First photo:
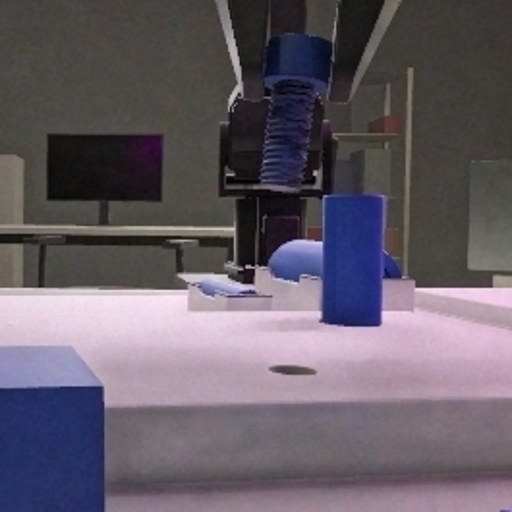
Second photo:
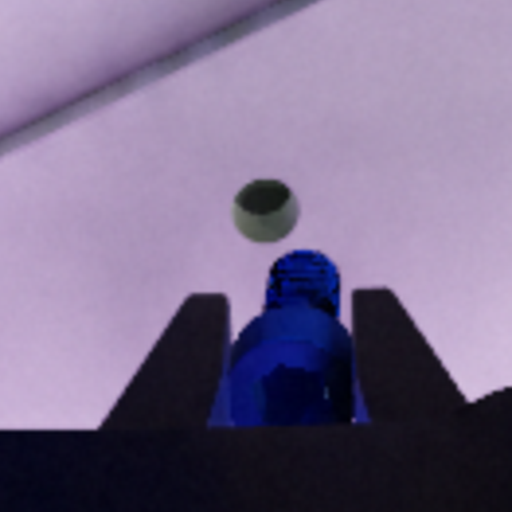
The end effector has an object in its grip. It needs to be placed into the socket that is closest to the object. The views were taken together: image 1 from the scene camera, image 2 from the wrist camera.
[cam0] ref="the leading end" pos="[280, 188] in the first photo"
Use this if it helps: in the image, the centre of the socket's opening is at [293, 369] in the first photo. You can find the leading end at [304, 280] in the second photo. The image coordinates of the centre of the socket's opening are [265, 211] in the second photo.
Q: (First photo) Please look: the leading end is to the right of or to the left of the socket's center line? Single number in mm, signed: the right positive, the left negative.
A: -2.9

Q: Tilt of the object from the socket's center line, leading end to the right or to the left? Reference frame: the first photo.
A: Left

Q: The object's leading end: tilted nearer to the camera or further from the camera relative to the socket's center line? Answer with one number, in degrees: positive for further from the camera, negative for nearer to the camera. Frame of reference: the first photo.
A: -5.9

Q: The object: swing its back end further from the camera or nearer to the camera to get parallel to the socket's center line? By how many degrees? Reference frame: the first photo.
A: Nearer, 5.9°

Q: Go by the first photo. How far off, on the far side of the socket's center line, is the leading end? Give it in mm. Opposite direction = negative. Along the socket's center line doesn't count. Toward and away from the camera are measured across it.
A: -1.6

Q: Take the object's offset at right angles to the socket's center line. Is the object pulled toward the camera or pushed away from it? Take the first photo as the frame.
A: pulled
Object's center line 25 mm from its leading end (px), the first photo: [299, 61]
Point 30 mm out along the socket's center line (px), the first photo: [295, 215]
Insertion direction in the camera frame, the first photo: [-0.01, 1.00, 0.02]
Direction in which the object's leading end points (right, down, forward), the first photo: [-0.16, 0.99, -0.04]
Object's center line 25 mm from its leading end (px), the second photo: [289, 385]
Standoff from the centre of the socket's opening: 35.2 mm
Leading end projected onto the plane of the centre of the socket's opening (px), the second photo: [286, 198]
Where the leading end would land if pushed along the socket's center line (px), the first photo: [277, 370]
